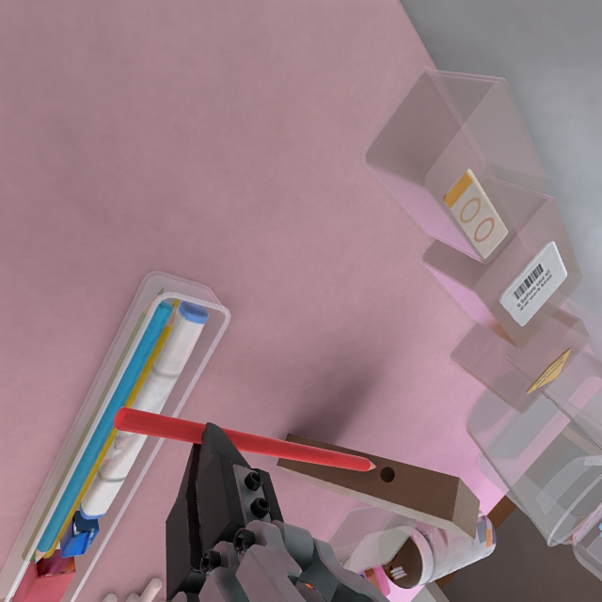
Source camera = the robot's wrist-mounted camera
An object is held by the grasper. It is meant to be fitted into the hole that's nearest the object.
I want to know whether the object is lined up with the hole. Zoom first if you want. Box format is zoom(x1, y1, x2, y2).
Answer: zoom(320, 420, 420, 520)
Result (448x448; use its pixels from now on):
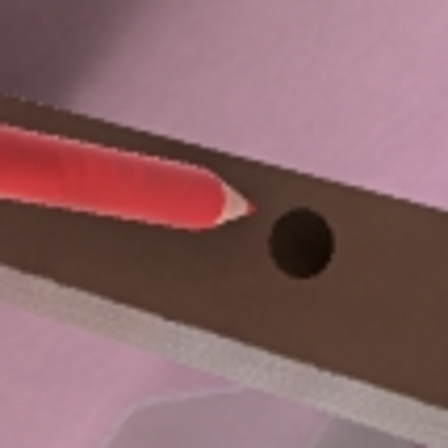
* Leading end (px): [252, 208]
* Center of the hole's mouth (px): [301, 243]
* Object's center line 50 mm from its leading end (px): [34, 166]
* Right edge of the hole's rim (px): [334, 238]
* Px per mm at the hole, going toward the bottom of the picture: 7.8
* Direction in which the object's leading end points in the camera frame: [0.63, 0.36, 0.69]
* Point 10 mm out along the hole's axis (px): [275, 223]
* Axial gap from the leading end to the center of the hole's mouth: 6.6 mm
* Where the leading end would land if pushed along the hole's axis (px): [269, 222]
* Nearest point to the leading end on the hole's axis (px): [284, 230]
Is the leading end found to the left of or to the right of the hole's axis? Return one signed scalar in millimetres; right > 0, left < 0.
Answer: -4.1
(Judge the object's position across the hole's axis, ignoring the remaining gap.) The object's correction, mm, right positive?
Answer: 4.1 mm
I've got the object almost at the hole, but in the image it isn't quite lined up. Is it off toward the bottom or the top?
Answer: top
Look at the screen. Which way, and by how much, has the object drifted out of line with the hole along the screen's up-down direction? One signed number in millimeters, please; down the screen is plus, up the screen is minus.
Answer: -3.3 mm
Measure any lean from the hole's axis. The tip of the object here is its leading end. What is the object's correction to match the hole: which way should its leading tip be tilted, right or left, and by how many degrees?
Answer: Left, 11 degrees
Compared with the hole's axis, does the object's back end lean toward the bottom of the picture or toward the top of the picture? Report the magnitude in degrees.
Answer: Down, 8 degrees
